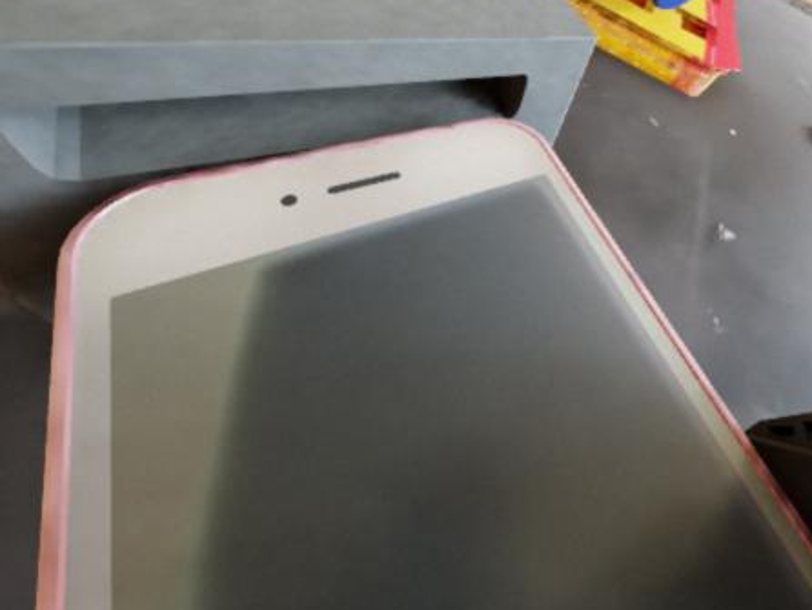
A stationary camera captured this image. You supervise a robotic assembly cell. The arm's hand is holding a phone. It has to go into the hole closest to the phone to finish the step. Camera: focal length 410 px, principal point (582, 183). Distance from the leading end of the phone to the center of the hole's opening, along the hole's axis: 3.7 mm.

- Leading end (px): (353, 159)
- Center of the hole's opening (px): (342, 117)
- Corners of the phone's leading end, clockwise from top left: (114, 181), (502, 110), (497, 145), (153, 224)
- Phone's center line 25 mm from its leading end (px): (396, 273)
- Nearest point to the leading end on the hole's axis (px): (348, 132)
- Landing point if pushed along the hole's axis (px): (348, 144)
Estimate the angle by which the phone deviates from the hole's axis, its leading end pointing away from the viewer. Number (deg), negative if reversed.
1.5
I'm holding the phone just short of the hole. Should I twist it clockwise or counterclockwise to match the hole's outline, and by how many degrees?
Clockwise, 4.5 degrees.
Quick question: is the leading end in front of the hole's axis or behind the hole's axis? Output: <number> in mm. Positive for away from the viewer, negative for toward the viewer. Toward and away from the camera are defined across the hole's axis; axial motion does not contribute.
6.9
